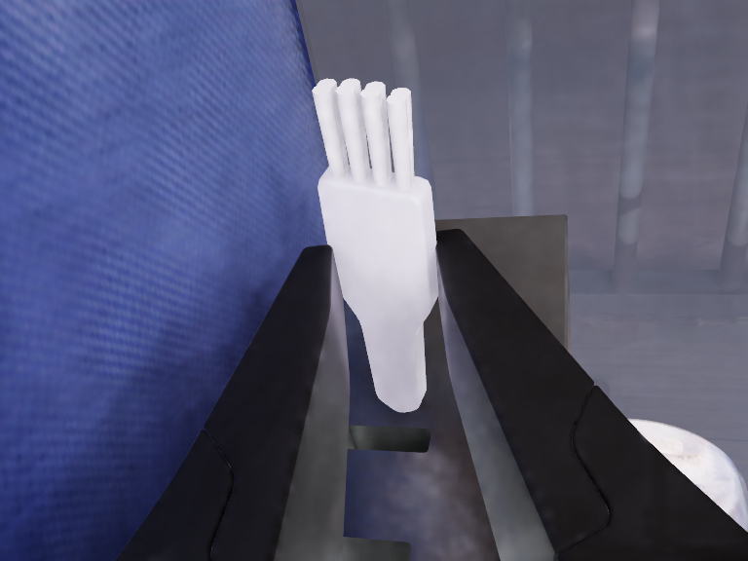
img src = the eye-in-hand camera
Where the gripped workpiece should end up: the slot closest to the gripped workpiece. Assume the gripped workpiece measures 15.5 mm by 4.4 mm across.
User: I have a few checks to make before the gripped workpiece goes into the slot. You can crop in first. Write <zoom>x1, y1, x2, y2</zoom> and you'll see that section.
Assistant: <zoom>200, 130, 580, 510</zoom>
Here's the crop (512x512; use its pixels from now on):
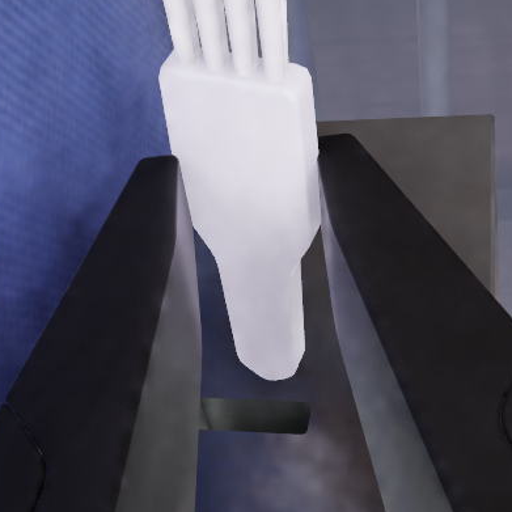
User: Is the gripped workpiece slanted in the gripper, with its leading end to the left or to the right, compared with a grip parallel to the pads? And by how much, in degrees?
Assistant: 0 degrees
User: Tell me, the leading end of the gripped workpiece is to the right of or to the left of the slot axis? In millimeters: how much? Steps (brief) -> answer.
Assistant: Leading end at [273, 368], slot at [250, 415]
Gap along the axis ≈ 8.9 mm
Pushed straight in, it lands at [284, 411]
Its miss has a component of 33.8 px to the right
Scale that way ≈ 7.3 px/mm
Offset = 33.8 / 7.3 = 4.6 mm
So: 4.6 mm right
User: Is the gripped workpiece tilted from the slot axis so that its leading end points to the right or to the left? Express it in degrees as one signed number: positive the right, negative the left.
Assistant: -4
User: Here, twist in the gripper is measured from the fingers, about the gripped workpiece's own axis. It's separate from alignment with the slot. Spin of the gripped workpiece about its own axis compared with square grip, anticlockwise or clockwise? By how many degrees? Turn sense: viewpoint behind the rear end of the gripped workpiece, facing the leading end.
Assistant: 26 degrees clockwise
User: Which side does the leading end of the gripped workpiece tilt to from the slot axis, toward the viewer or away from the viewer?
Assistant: Away
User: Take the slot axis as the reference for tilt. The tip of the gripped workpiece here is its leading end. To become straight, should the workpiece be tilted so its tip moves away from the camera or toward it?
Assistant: It should be tilted so its tip moves toward the camera.
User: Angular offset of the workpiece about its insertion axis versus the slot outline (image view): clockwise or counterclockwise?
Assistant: clockwise
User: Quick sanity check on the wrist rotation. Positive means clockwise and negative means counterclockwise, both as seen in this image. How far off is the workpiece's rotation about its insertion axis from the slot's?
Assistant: 12°
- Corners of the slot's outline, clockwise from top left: [197, 397], [312, 402], [306, 434], [188, 428]
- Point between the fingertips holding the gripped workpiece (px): [238, 181]
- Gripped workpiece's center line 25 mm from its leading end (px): [256, 240]
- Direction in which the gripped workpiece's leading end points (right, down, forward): [0.11, 0.70, 0.71]
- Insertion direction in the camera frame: [0.19, 0.76, 0.62]
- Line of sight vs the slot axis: 40 degrees
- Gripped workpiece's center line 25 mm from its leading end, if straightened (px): [237, 225]
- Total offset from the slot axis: 4.7 mm
